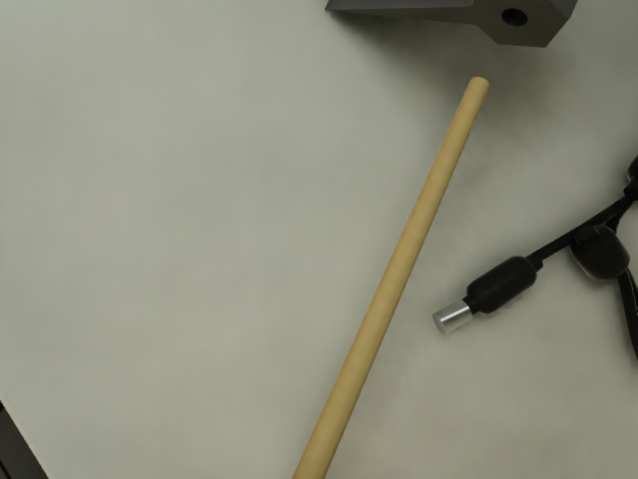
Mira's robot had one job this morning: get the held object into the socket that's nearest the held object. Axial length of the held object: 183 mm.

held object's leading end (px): [479, 83]
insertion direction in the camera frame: [0.42, -0.90, 0.11]
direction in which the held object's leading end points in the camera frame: [0.42, -0.88, 0.20]
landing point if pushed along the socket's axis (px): [498, 40]
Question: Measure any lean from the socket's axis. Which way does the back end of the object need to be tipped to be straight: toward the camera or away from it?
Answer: The back end needs to be tipped away from the camera.
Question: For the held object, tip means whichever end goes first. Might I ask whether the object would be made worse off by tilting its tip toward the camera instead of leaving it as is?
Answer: No
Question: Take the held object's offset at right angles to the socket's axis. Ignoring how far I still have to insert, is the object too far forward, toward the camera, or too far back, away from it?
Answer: It's too far back.
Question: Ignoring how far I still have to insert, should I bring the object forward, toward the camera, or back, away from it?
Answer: I should bring it forward.
